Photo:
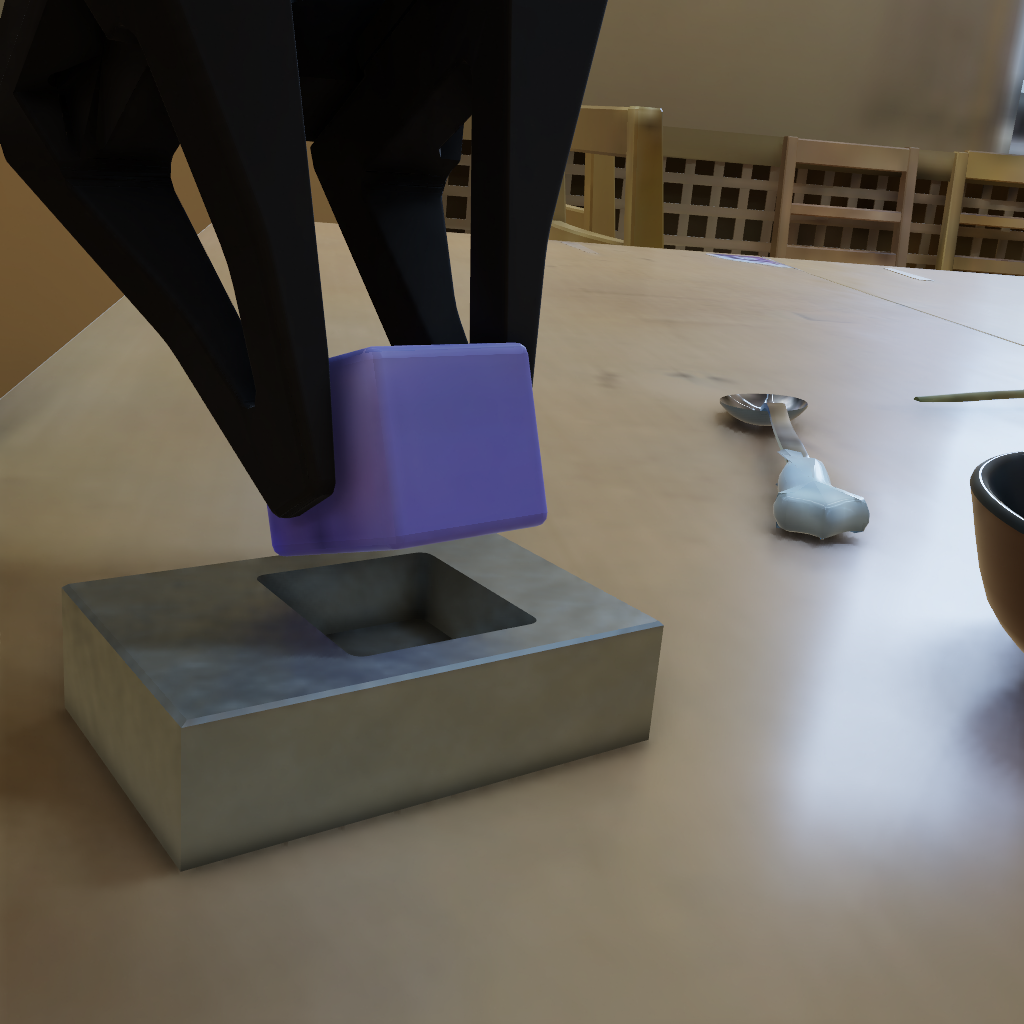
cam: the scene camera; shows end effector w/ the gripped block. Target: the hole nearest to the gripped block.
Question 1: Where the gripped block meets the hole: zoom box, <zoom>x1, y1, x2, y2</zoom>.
<zoom>70, 200, 630, 760</zoom>
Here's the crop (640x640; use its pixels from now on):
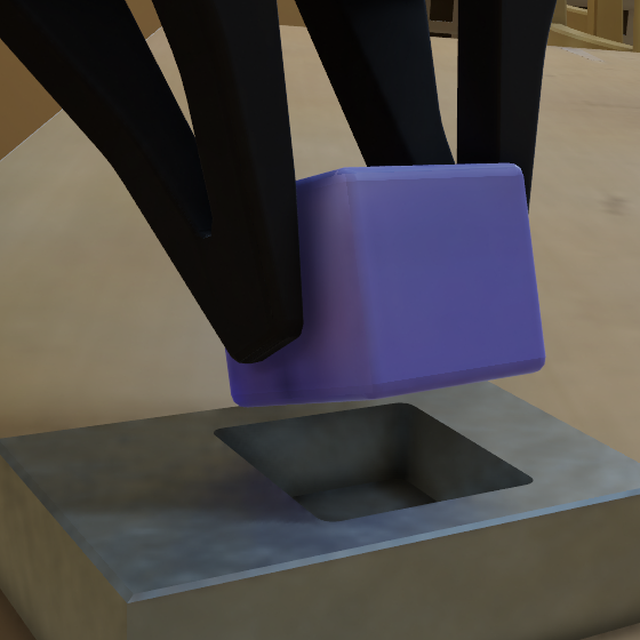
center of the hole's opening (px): (370, 455)
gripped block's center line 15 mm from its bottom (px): (373, 271)
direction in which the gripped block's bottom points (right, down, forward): [0.12, 0.99, 0.03]
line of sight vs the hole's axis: 68°
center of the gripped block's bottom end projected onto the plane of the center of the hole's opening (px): (384, 454)
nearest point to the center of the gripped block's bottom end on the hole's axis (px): (374, 391)
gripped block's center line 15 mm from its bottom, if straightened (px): (396, 274)

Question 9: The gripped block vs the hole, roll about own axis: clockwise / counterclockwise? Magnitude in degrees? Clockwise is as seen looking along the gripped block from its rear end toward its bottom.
8° counterclockwise

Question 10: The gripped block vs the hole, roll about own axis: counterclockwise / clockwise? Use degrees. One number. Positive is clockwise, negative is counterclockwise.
-8

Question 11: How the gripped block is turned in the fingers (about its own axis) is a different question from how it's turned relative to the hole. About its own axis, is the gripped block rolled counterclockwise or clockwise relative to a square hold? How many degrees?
8° counterclockwise

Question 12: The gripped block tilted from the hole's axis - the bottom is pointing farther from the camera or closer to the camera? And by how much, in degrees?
16° closer

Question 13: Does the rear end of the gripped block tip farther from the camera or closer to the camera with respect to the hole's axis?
farther

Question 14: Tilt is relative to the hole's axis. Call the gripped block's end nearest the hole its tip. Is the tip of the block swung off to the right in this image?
Yes.
